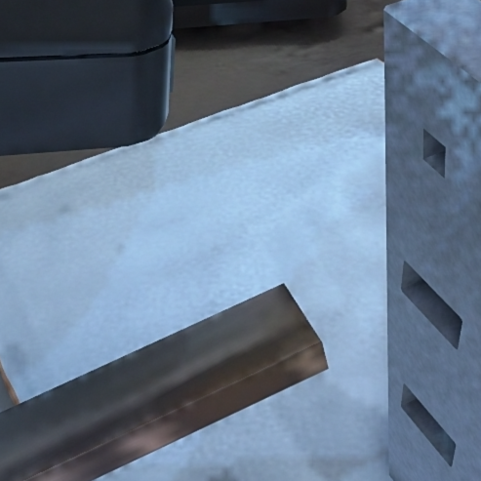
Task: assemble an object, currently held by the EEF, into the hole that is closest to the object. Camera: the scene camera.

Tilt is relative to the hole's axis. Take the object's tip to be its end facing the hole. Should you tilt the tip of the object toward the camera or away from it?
away
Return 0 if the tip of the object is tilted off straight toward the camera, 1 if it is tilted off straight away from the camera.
0
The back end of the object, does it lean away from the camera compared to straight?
Yes
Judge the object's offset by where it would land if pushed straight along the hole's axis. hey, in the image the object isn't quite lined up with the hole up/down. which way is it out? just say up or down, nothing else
up
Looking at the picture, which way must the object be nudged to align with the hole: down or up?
Down
